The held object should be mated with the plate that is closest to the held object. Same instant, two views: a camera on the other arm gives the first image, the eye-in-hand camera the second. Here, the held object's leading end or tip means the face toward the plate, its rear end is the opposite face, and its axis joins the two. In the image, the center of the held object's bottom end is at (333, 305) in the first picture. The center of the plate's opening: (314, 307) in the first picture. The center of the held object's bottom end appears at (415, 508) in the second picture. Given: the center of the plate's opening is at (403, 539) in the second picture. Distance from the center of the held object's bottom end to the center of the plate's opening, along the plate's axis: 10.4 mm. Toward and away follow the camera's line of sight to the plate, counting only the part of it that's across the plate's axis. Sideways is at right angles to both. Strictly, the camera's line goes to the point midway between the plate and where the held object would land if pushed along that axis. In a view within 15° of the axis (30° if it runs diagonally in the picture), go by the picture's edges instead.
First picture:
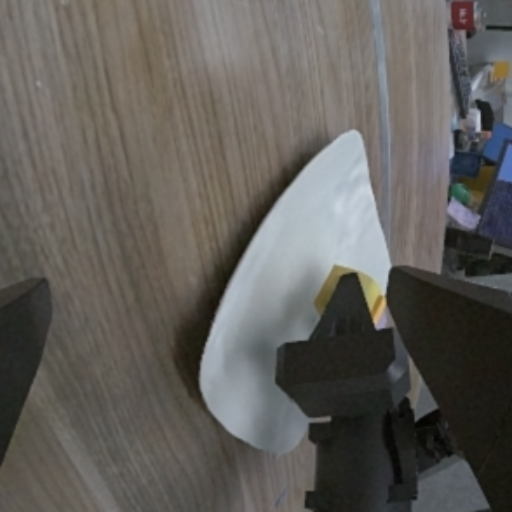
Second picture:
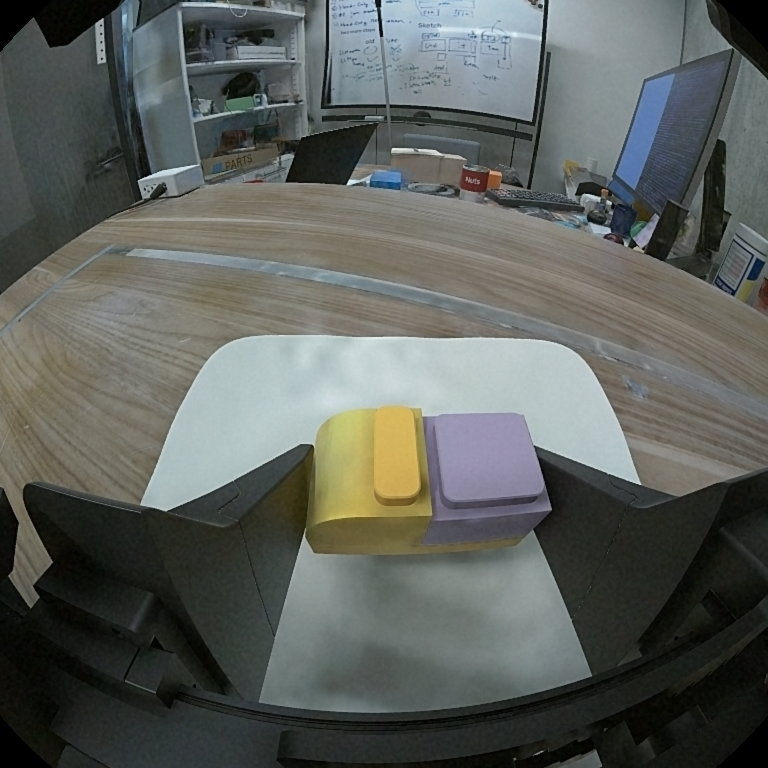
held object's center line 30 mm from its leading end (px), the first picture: (370, 317)

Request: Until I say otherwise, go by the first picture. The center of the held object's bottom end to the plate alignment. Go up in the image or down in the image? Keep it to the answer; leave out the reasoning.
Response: down

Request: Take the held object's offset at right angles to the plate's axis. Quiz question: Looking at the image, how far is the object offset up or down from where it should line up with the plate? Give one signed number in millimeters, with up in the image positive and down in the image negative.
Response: +5.7 mm

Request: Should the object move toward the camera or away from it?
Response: toward
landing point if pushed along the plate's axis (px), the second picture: (412, 519)

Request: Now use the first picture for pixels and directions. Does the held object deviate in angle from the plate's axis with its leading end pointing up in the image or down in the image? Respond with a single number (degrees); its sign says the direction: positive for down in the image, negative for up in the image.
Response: 0.4

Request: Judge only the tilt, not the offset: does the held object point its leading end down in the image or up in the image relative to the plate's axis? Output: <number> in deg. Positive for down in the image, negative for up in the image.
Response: 0.4
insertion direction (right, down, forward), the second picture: [-0.01, 0.68, 0.73]
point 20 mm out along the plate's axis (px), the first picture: (339, 316)
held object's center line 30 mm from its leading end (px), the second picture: (426, 461)
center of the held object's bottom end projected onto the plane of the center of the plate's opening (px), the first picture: (321, 301)

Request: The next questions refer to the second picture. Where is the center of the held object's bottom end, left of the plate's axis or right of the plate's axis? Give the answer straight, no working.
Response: right

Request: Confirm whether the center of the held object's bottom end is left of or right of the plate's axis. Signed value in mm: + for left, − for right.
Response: -1.8
